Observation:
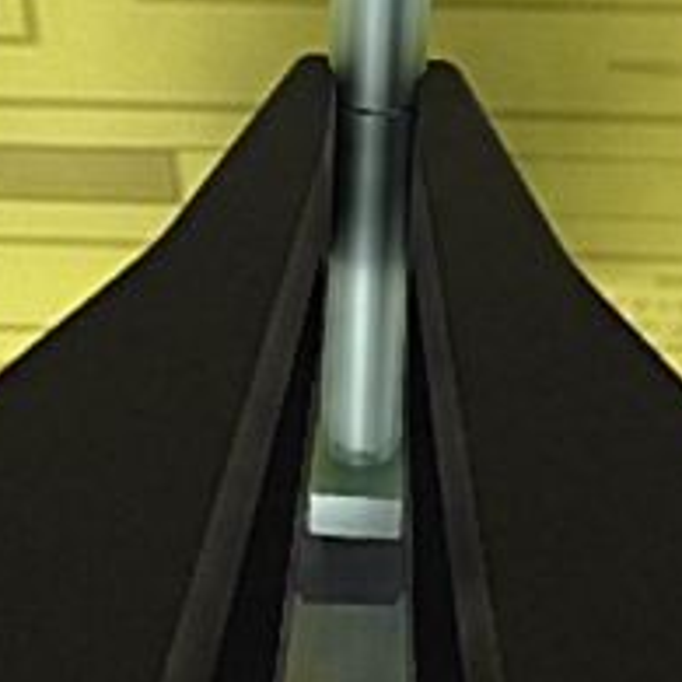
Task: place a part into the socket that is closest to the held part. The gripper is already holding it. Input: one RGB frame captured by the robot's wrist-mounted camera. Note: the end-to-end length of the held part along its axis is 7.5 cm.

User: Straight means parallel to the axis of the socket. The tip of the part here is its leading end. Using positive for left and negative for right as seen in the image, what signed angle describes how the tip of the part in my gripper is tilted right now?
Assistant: 3°

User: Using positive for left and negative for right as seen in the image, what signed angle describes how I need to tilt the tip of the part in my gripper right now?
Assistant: -3°

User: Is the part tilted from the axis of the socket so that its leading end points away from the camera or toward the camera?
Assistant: toward

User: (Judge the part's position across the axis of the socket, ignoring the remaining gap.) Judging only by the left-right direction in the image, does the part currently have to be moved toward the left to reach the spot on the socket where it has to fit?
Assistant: Yes

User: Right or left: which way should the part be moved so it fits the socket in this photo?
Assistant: left

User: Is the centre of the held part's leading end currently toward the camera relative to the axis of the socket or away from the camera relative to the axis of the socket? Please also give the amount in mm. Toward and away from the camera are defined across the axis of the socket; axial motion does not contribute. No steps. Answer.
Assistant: away, 0.2 mm
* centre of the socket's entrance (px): [354, 527]
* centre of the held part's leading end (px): [359, 476]
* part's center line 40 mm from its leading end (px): [375, 103]
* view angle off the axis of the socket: 34°
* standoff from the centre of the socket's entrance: 6.6 mm
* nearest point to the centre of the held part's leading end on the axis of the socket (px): [352, 479]
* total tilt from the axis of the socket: 6°
